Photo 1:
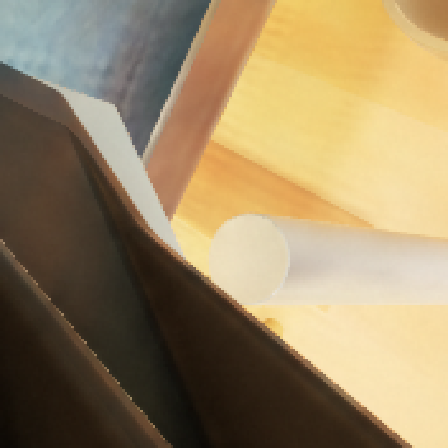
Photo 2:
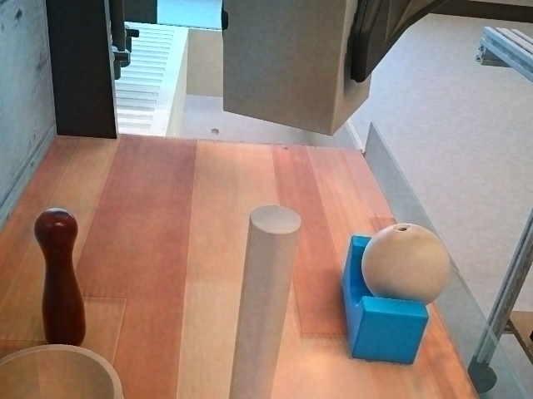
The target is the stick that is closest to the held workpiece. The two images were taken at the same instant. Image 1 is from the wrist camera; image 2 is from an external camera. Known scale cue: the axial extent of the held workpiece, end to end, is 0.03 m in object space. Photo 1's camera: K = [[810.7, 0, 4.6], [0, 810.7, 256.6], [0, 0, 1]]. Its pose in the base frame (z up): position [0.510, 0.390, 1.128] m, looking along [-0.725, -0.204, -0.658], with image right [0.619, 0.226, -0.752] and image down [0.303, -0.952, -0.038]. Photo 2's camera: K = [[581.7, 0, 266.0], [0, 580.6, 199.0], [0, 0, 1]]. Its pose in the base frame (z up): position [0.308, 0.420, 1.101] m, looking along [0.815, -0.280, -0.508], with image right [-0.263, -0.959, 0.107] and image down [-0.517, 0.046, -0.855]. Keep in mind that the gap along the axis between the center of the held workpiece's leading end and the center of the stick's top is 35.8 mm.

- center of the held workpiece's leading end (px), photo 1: (78, 248)
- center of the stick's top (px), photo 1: (246, 259)
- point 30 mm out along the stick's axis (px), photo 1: (123, 251)
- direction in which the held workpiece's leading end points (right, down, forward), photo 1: [0.73, 0.10, 0.67]
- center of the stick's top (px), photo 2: (275, 218)
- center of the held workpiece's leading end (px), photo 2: (298, 104)
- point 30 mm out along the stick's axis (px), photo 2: (289, 121)
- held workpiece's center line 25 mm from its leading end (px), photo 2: (306, 2)
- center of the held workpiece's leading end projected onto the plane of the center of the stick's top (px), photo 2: (281, 223)
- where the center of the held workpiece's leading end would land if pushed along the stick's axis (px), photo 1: (230, 258)

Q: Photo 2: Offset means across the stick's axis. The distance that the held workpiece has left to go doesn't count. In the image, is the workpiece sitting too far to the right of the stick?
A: Yes

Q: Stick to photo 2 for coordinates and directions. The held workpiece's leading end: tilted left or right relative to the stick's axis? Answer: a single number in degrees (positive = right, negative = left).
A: 4

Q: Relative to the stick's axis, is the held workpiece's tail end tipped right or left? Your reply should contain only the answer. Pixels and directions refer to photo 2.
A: left

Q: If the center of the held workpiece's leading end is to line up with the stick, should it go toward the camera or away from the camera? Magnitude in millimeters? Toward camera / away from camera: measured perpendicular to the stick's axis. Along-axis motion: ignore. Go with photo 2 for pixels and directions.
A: away, 2 mm

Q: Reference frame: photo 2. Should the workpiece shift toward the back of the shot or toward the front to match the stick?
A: Toward the back

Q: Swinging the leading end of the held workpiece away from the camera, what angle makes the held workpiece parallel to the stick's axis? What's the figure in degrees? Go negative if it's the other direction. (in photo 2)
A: -1

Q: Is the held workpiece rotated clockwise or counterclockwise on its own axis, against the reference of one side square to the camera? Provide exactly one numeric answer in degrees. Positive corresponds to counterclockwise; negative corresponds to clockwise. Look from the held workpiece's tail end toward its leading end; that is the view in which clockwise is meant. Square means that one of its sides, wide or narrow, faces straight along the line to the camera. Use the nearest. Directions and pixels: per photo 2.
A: -21
